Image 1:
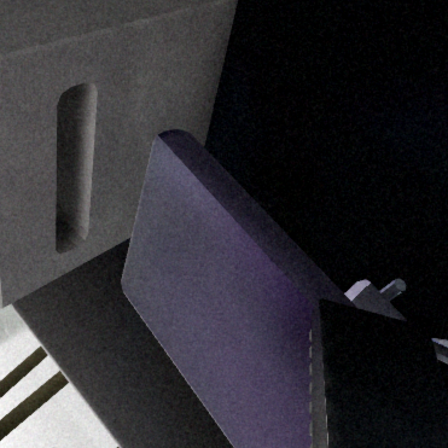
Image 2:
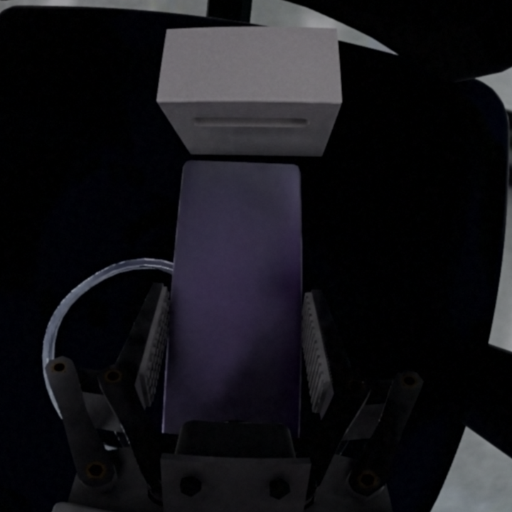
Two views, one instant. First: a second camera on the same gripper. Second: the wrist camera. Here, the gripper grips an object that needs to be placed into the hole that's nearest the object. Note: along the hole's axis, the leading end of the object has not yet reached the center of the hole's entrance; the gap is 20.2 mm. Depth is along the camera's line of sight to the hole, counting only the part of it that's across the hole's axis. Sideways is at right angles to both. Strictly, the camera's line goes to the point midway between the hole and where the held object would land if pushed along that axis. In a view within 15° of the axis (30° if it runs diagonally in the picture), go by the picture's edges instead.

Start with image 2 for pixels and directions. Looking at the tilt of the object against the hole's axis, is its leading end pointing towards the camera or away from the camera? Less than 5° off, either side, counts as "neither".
away
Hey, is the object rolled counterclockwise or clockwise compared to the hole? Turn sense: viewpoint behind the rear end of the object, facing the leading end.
clockwise
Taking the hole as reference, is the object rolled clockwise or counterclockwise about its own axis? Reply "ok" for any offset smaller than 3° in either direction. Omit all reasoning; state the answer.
clockwise
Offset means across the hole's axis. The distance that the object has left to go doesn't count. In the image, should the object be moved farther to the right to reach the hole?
Yes
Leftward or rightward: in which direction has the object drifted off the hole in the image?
Leftward
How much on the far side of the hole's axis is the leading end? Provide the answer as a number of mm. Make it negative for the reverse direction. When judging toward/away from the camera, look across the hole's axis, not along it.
+11.1
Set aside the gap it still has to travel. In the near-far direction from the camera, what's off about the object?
It's too far from the camera.
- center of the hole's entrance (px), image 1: (74, 177)
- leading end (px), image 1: (147, 211)
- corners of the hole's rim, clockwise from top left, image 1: (57, 91), (98, 78), (87, 241), (55, 258)
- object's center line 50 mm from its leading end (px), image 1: (246, 333)
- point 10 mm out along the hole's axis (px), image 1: (96, 196)
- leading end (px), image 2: (242, 164)
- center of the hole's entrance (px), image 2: (249, 122)
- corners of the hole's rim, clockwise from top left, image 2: (187, 117), (310, 118), (308, 127), (192, 126)
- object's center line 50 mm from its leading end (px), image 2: (238, 254)
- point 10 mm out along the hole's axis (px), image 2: (248, 139)
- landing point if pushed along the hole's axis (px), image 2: (243, 129)
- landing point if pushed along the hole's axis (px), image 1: (103, 173)
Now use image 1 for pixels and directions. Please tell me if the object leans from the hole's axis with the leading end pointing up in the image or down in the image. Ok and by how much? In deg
up, 8°
